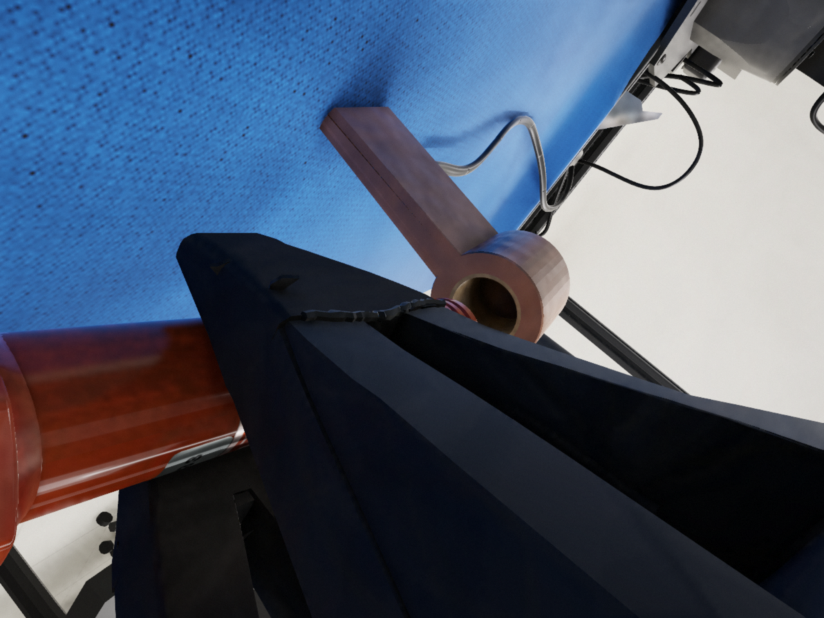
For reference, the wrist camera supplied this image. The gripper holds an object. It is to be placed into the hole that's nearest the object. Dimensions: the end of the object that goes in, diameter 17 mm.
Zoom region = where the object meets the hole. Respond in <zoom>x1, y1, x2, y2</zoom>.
<zoom>350, 190, 590, 430</zoom>
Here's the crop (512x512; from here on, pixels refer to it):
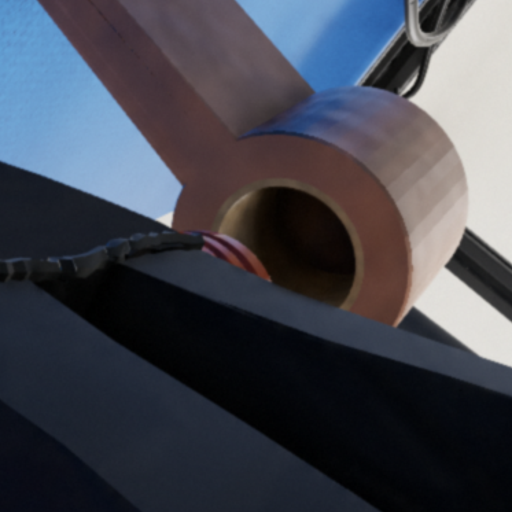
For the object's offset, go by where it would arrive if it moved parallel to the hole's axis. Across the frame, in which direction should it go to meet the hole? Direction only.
left
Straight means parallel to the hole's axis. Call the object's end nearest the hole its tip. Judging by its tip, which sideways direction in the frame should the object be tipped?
Left
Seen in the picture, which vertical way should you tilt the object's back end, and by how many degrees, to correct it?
Down, 14°
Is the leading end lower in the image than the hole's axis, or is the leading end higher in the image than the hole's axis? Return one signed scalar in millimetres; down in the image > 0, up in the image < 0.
-5.3
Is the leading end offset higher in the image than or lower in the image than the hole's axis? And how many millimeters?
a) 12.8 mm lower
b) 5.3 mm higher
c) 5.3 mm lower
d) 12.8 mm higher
b
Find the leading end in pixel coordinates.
(206, 313)
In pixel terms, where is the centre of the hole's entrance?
(284, 257)
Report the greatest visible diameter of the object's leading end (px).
168 px
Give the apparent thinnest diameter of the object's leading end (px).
147 px
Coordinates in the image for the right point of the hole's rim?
(355, 269)
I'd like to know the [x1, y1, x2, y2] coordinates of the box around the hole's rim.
[216, 186, 355, 326]
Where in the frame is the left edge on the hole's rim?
(216, 246)
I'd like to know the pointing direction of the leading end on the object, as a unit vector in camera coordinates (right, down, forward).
[0.52, -0.05, 0.85]
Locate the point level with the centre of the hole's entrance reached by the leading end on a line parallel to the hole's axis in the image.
(315, 222)
